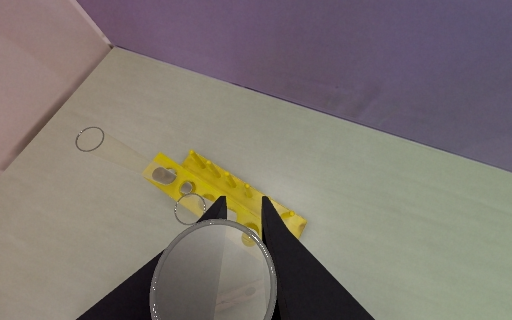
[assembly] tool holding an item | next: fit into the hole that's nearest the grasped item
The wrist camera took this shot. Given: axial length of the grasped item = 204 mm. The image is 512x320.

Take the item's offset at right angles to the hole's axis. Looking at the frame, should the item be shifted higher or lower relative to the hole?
Higher
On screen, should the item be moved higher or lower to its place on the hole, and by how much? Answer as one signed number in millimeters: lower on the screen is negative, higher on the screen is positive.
+5 mm
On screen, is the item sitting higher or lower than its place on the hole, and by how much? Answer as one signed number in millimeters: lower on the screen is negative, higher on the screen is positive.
-5 mm
